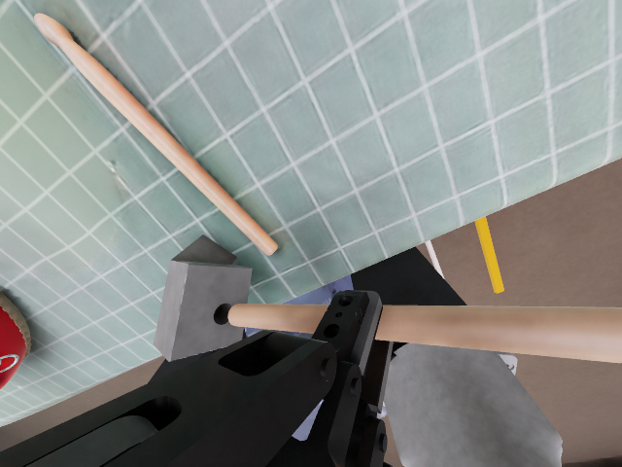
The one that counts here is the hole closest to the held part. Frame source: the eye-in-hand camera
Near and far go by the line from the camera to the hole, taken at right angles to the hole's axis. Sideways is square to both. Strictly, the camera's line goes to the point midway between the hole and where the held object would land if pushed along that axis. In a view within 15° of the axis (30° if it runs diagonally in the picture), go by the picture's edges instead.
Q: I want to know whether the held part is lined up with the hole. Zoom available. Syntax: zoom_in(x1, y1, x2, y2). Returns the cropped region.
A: zoom_in(190, 250, 300, 360)
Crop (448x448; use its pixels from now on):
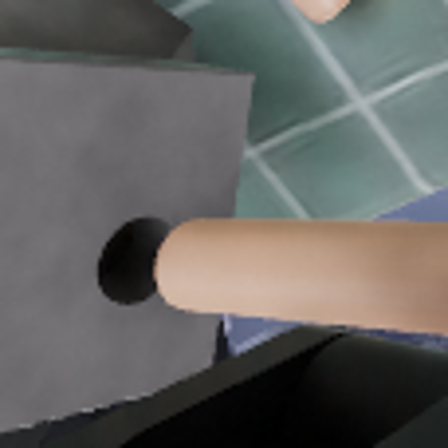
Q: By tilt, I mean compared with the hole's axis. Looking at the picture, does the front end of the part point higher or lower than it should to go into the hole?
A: lower
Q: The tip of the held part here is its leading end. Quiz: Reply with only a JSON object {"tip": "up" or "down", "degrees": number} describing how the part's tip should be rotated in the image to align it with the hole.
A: {"tip": "up", "degrees": 12}
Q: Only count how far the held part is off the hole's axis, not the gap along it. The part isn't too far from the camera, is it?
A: No, it isn't.
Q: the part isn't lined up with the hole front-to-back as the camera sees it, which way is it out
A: forward, toward the camera
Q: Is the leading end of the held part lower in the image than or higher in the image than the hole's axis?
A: higher
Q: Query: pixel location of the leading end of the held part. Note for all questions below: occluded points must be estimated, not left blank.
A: (183, 262)
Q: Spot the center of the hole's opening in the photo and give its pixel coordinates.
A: (139, 260)
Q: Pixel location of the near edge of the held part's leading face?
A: (154, 249)
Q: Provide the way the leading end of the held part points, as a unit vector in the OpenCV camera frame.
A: [-0.84, 0.17, 0.51]
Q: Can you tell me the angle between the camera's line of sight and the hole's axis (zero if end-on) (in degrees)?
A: 33°
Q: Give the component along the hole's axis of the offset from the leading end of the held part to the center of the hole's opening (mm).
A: 17.1 mm
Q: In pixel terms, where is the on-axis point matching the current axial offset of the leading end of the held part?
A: (185, 281)
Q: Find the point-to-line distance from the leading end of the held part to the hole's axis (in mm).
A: 3.5 mm
